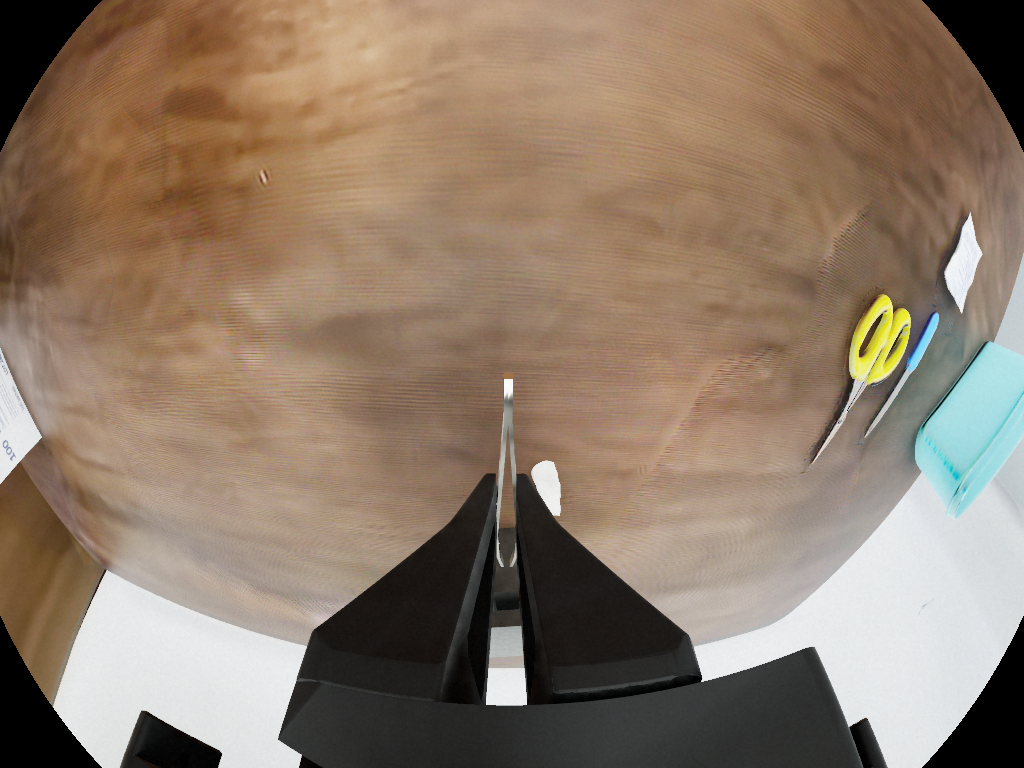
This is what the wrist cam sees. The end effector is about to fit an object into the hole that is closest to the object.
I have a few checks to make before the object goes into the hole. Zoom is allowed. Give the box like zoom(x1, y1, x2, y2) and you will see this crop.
zoom(410, 490, 560, 640)
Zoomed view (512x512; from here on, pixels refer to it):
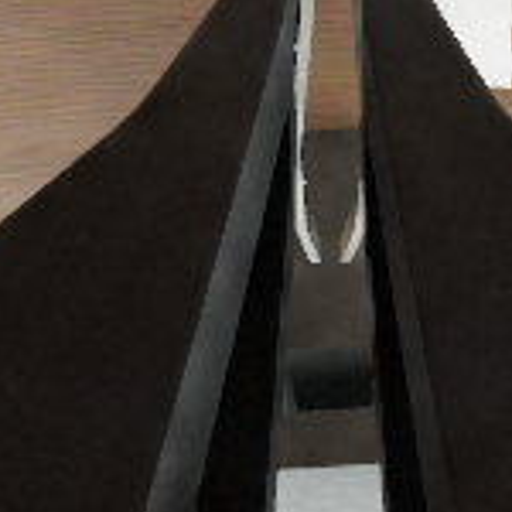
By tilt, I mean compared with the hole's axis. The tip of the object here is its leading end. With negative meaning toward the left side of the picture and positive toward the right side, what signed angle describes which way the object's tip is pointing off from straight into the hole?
-3.0°
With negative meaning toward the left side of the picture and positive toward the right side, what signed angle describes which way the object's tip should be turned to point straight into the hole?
+3.0°
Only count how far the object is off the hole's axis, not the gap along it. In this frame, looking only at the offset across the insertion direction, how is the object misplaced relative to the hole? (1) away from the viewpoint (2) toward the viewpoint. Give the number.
1
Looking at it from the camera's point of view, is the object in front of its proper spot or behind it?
behind
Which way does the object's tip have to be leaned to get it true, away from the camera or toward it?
Toward
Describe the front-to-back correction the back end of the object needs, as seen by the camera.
Leaning away from the camera
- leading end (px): (330, 252)
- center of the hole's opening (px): (328, 378)
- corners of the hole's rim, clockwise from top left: (285, 349), (368, 344), (373, 406), (288, 412)
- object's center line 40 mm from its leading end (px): (330, 25)
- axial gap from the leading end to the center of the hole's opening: 29.9 mm
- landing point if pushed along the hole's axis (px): (343, 366)
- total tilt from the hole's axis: 3.3°
